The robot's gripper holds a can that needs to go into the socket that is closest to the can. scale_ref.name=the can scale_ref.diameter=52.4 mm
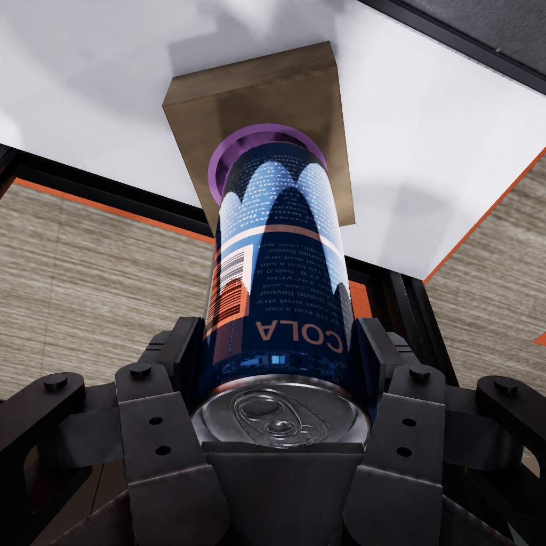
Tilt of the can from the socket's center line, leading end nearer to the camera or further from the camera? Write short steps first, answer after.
If it were straight, the can would be seen about 33° from end-on
It's seen about 31° from end-on
Its rear end leans 33 - 31 = 2° nearer to the camera, so its leading end points further from the camera
Final answer: further

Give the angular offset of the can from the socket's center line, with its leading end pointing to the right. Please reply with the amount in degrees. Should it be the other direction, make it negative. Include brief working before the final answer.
Leading end at (277, 183)
50 mm back along its center line: (277, 247)
If it were straight, that would be at (279, 249)
The difference has a component of 1.9 px to the left
At about 2.4 px/mm, that's 1.9 / 2.4 = 0.8 mm
Its rear end leans asin(0.8 / 50) = 1° that way, so its leading end points to the right
Final answer: 1

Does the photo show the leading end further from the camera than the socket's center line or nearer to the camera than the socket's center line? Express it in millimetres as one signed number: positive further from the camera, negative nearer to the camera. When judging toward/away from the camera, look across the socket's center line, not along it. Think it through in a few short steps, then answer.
Leading end at (277, 183), socket at (267, 180)
Gap along the axis ≈ 11.7 mm
Pushed straight in, it lands at (277, 171)
Its miss has a component of 8.6 px nearer to the camera
Scale that way ≈ 1.67 px/mm
Offset = 8.6 / 1.67 = 5.1 mm
Final answer: -5.1

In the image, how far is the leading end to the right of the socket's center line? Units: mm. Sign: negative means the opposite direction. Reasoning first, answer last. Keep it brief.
Leading end at (277, 183), socket at (267, 180)
Gap along the axis ≈ 11.7 mm
Pushed straight in, it lands at (277, 171)
Its miss has a component of 9.4 px to the right
Scale that way ≈ 1.93 px/mm
Offset = 9.4 / 1.93 = 4.9 mm
Final answer: 4.9

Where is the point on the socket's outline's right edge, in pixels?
(320, 179)

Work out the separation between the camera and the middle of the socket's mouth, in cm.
24.4 cm

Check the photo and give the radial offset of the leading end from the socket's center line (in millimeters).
7.1 mm
